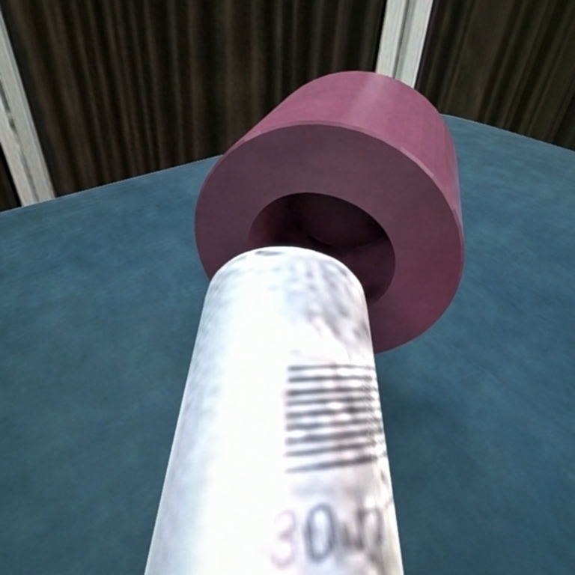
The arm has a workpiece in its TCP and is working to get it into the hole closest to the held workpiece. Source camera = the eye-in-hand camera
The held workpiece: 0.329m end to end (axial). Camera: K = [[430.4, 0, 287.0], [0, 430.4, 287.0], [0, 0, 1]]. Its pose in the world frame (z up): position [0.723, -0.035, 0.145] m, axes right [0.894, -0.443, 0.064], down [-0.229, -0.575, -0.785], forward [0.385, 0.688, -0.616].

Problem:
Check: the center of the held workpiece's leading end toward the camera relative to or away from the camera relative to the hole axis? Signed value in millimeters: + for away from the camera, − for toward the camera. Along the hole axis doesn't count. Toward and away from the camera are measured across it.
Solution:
2
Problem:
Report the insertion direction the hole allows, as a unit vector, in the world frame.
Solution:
[0.67, 0.74, 0.00]
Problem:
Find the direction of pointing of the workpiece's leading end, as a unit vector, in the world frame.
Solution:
[0.45, 0.87, 0.19]
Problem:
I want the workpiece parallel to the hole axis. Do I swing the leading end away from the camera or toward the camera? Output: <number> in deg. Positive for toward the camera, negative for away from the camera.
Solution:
-7
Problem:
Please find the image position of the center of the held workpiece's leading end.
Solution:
[285, 297]
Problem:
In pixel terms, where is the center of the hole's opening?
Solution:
[318, 260]
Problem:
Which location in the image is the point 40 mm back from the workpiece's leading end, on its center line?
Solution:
[278, 481]
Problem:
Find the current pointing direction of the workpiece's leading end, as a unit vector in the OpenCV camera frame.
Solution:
[0.03, -0.75, 0.66]
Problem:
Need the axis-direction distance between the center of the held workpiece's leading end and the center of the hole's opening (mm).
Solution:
16 mm
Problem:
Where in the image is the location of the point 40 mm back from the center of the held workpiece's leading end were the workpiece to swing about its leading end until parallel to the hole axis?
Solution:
[215, 450]
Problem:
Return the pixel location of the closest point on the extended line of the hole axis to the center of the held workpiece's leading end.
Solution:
[302, 299]
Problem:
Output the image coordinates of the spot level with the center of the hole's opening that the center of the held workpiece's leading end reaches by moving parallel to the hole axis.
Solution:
[303, 260]
